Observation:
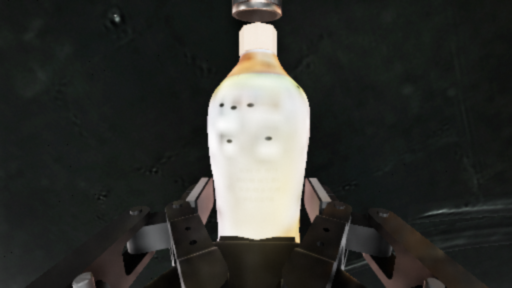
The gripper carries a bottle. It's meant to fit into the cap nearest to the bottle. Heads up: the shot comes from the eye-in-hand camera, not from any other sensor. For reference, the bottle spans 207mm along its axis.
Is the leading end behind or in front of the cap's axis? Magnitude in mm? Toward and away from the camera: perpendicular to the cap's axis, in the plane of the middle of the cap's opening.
Hard to tell from this view: probably between 3.0 mm behind and 13.0 mm behind. I'd look again from closer, or from another side.
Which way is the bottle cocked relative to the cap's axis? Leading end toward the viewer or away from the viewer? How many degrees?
Away, 14°
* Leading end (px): [258, 31]
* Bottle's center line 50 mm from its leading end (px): [258, 107]
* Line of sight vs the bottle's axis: 65°
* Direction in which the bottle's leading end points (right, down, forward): [0.00, -1.00, -0.06]
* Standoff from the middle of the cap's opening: 8.4 mm
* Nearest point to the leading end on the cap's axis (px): [256, 30]
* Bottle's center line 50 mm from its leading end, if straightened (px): [256, 107]
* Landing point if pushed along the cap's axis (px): [258, 17]
